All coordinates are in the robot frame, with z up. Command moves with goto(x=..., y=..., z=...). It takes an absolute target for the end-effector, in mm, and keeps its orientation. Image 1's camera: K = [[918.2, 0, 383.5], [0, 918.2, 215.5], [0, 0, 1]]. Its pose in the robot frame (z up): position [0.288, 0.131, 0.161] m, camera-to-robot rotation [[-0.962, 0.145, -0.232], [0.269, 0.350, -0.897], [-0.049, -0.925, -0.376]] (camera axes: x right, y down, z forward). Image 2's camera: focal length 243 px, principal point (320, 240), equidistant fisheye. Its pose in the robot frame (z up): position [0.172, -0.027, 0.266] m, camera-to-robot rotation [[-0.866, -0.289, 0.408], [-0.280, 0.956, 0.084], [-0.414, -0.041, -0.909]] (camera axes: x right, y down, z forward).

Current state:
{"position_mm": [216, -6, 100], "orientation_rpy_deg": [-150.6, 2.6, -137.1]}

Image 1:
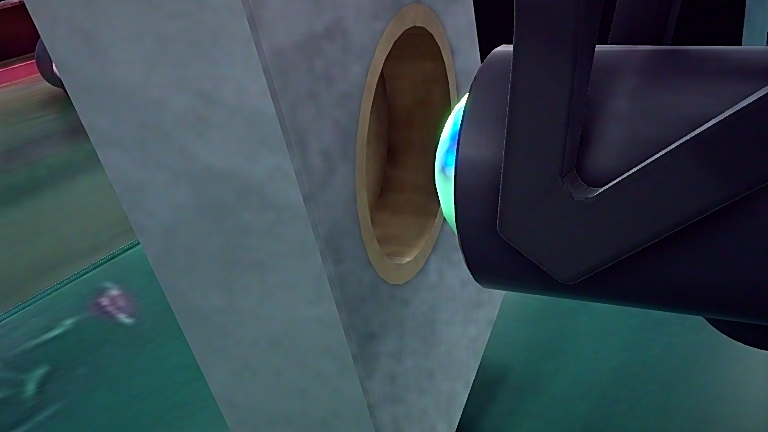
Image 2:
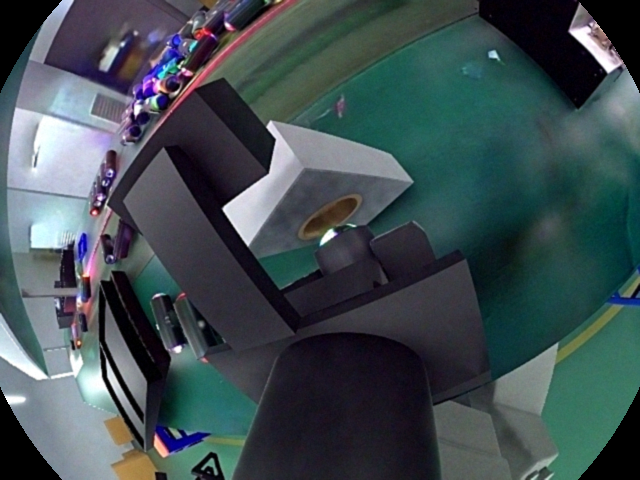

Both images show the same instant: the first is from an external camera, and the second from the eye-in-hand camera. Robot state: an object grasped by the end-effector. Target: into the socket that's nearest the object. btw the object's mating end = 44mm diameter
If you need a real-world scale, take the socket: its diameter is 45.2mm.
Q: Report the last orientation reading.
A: [-150.6, 2.6, -137.1]

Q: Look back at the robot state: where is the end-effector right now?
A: [216, -6, 100]
